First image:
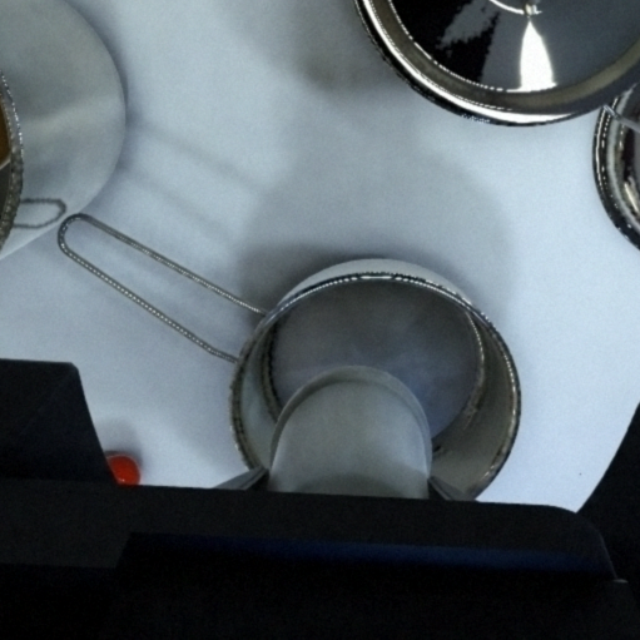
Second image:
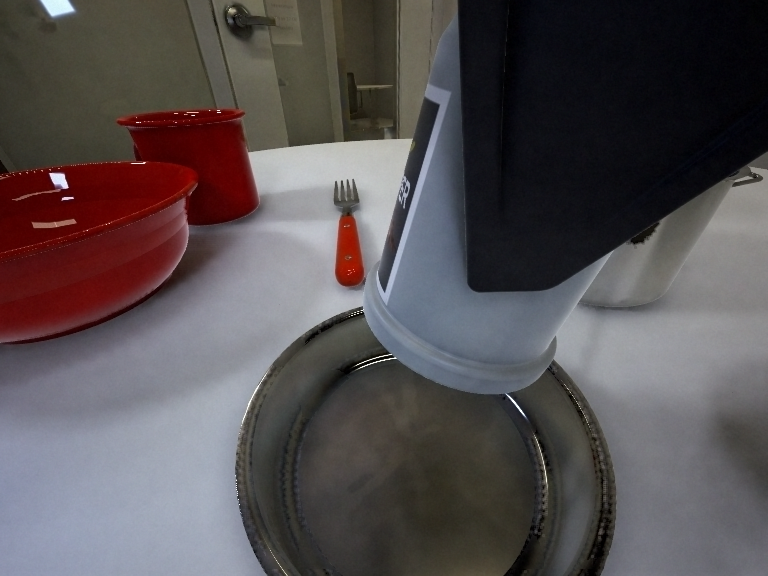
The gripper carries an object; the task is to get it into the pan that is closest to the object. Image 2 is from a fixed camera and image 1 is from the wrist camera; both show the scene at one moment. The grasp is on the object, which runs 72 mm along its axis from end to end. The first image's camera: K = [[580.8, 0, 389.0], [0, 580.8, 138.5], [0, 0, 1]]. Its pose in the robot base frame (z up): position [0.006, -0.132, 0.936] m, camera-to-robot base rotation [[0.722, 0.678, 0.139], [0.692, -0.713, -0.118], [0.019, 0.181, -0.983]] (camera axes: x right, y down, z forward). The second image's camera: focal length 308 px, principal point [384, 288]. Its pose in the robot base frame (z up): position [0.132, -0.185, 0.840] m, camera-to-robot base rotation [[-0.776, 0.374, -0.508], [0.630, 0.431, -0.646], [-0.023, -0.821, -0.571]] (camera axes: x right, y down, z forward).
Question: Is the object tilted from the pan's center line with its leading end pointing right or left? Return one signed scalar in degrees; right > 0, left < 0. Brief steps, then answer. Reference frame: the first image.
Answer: Leading end at [351, 446]
20 mm back along its center line: [349, 485]
If it were straight, that would be at [348, 502]
The difference has a component of 1.1 px right
At about 3.96 px/mm, that's 1.1 / 3.96 = 0.3 mm
Its tail end leans asin(0.3 / 20) = 1° that way, so its leading end points left
Answer: -1
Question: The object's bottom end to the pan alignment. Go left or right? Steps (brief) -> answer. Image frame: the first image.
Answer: Leading end at [351, 446], pan at [375, 410]
Gap along the axis ≈ 27.3 mm
Pushed straight in, it lands at [355, 389]
Its miss has a component of 20.9 px left
Scale that way ≈ 2.99 px/mm
Offset = 20.9 / 2.99 = 7.0 mm
Answer: right
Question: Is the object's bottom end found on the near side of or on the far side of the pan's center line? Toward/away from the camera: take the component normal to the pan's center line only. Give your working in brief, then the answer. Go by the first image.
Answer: The first image: leading end at [351, 446], pan at [375, 410]
The second image: leading end at [452, 316], pan at [416, 402]
Let g be the gap along the axis, d the offset away from the first image's camera, and s the offset to the right in the first image
s ≈ -7.0 mm
In the first image it looks 9.5 mm out along the axis: 0.58 g + 0.81 d + 0.02 s = 9.5
In the second image it looks 7.8 mm across the axis (right is positive): -1.0 d - 0.03 s = 7.8
Solving: g = 27.2 mm, d = -7.6 mm
Answer: near side
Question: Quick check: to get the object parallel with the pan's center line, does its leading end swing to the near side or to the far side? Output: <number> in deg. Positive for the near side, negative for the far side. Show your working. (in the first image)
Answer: If it were straight, the object would be seen about 38° from end-on
It's seen about 26° from end-on
Its tail end leans 38 - 26 = 12° to the near side, so its leading end points to the far side
Answer: 12
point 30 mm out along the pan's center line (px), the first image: [375, 477]
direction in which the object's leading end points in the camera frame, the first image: [-0.04, 0.04, 1.00]
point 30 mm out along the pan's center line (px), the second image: [420, 324]
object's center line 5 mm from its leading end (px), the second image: [458, 302]
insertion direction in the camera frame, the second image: [0.02, 0.82, 0.57]
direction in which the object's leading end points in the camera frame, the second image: [-0.19, 0.78, 0.60]
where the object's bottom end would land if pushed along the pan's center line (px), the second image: [442, 385]
